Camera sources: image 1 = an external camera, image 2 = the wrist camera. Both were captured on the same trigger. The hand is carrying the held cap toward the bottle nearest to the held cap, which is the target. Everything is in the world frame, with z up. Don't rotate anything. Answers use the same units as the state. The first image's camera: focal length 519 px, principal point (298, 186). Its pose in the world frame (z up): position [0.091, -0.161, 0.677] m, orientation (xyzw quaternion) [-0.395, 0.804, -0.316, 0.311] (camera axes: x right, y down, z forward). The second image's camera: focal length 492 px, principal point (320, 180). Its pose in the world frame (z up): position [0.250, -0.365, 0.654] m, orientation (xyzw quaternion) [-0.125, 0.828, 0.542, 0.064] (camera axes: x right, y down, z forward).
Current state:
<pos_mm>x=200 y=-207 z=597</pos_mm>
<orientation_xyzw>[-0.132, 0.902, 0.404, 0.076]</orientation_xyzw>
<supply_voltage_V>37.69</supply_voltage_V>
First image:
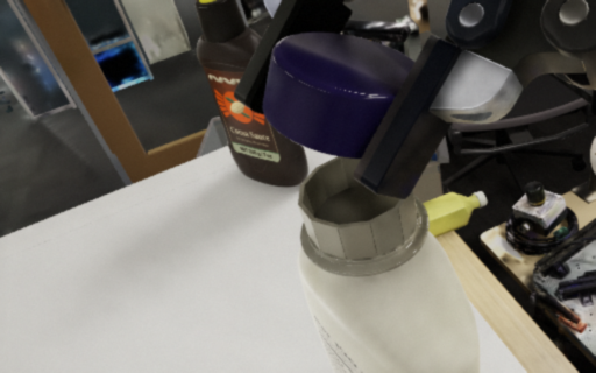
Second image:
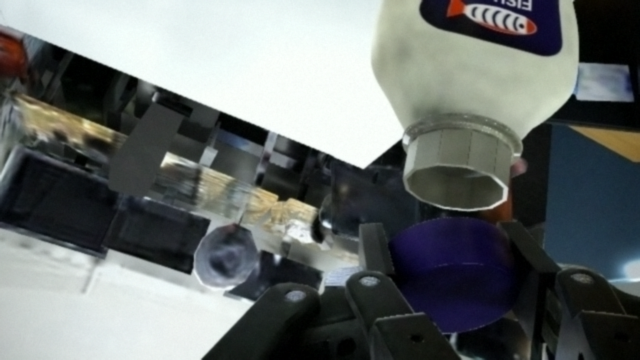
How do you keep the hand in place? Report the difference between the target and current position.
x=0 y=0 z=0
